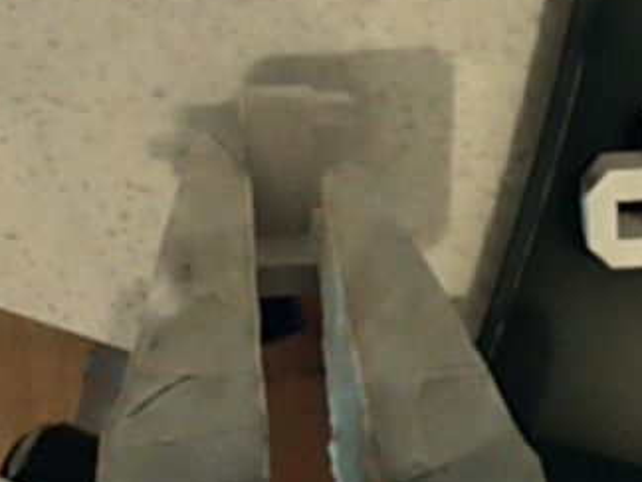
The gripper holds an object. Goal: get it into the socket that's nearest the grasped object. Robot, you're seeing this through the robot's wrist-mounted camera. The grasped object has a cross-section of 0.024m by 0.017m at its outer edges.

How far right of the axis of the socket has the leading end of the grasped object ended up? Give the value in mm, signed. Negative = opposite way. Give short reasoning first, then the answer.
Leading end at (294, 258), socket at (244, 311)
Gap along the axis ≈ 7.1 mm
Pushed straight in, it lands at (301, 294)
Its miss has a component of 60.0 px right
Scale that way ≈ 5.68 px/mm
Offset = 60.0 / 5.68 = 10.6 mm
Final answer: 10.6

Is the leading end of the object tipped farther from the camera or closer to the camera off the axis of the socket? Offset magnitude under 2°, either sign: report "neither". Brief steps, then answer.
If it were straight, the object would be seen about 67° from end-on
It's seen about 60° from end-on
Its rear end leans 67 - 60 = 7° closer to the camera, so its leading end points farther from the camera
Final answer: Farther

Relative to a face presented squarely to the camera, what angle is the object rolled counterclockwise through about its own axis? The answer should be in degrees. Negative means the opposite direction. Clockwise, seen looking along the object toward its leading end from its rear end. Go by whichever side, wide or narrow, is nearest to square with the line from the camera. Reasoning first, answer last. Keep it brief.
Across its leading end, its midline runs from (245, 260) to (343, 256)
Square to the camera, that would run from (245, 257) to (343, 259)
So it's rolled about 7° counterclockwise
Final answer: 7

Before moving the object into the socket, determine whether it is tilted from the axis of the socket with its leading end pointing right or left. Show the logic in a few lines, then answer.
Leading end at (294, 258)
30 mm back along its center line: (296, 90)
If it were straight, that would be at (259, 88)
The difference has a component of 33.7 px right
At about 6.4 px/mm, that's 33.7 / 6.4 = 5.3 mm
Its rear end leans asin(5.3 / 30) = 10° that way, so its leading end points left
Final answer: Left

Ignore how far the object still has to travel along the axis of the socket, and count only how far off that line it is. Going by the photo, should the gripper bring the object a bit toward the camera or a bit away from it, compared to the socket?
A bit toward the camera, 1.7 mm.

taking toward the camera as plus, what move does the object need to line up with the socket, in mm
+1.7 mm

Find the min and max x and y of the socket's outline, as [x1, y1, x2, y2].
[192, 276, 300, 355]

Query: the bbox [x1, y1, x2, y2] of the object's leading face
[242, 226, 353, 298]

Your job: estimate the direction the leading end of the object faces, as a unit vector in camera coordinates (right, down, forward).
[0.05, 0.80, 0.60]

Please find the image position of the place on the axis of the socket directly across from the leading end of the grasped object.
(235, 275)
